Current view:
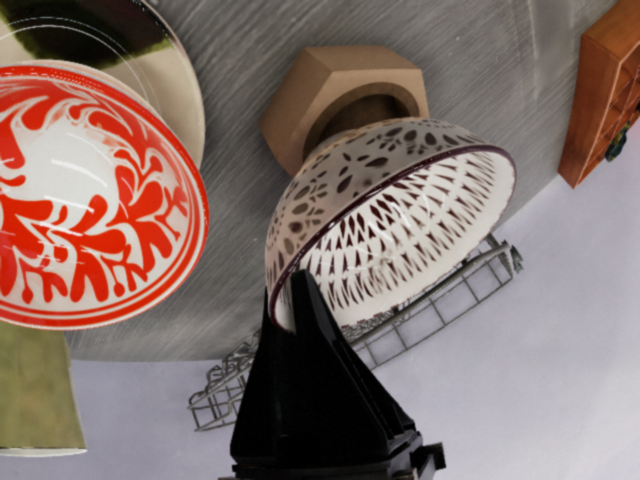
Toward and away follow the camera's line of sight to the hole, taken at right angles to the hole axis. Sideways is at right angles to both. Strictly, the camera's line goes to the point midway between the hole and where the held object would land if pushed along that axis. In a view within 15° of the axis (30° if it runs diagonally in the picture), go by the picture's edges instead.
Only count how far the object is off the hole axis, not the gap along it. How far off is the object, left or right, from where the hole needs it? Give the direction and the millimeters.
17.2 mm left
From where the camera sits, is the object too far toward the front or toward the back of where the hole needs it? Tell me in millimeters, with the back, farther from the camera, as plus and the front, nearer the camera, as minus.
+2.7 mm
